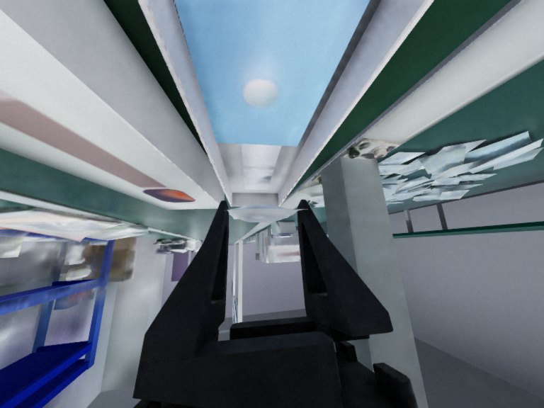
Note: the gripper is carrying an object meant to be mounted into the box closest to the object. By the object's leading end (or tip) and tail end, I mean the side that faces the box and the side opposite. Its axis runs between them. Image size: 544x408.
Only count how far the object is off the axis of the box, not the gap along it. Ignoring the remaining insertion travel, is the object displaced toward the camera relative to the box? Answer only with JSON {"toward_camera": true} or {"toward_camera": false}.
{"toward_camera": false}
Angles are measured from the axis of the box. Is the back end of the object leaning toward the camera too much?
No
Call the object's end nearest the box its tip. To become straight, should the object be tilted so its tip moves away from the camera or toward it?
It should be tilted so its tip moves away from the camera.
